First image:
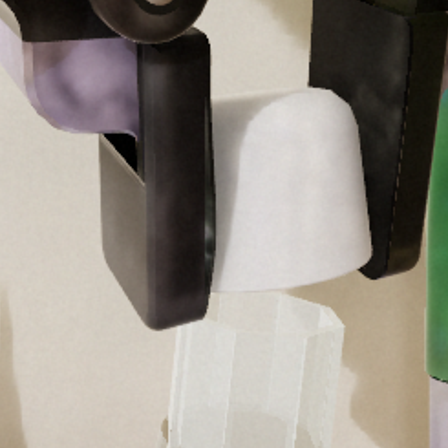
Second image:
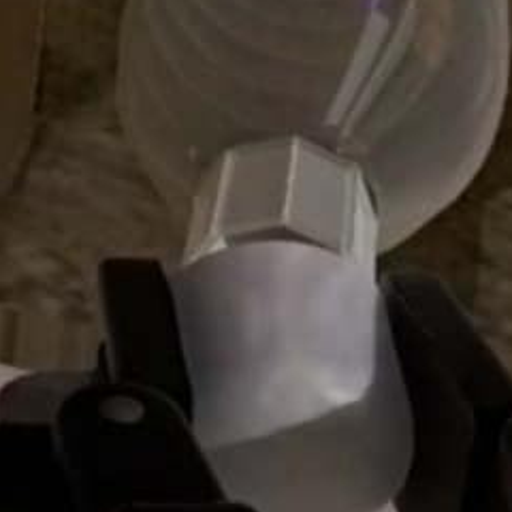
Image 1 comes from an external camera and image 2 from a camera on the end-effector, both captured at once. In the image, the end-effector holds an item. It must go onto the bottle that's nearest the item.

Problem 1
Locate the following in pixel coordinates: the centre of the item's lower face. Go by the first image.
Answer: [266, 263]
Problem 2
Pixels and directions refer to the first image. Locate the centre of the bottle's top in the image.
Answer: [260, 310]
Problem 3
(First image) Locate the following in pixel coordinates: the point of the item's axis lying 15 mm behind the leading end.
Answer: [255, 155]
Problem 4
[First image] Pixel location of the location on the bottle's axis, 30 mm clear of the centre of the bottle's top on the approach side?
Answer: [284, 92]
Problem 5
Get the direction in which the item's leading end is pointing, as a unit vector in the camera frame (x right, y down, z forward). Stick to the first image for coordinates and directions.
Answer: [0.11, 0.99, 0.12]
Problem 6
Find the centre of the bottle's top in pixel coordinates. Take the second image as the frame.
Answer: [273, 293]
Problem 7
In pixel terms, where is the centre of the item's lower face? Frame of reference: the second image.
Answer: [264, 329]
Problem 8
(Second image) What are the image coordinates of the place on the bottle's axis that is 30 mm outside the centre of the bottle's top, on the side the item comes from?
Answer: [250, 467]
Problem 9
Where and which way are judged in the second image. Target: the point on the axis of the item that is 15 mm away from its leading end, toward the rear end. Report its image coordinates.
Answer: [280, 425]
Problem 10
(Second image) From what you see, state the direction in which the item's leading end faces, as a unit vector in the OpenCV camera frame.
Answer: [0.05, -0.62, 0.79]
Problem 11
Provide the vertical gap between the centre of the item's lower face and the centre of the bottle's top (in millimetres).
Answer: 6.5
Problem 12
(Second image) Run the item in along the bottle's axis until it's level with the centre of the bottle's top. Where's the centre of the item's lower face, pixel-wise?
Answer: [269, 296]
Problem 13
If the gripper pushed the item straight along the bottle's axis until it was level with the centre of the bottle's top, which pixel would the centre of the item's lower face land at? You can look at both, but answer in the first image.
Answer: [261, 309]
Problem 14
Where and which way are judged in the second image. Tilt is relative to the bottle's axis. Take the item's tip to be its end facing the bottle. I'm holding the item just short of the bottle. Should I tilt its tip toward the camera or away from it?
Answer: Away from the camera.
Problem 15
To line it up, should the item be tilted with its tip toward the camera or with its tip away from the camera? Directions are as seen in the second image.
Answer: Tilt it 4.0° with its tip away from the camera.
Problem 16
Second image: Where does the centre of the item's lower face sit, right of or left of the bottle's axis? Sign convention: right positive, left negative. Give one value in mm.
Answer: -0.5
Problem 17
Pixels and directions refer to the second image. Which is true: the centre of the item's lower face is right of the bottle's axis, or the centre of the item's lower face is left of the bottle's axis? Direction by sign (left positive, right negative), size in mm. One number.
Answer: 0.5
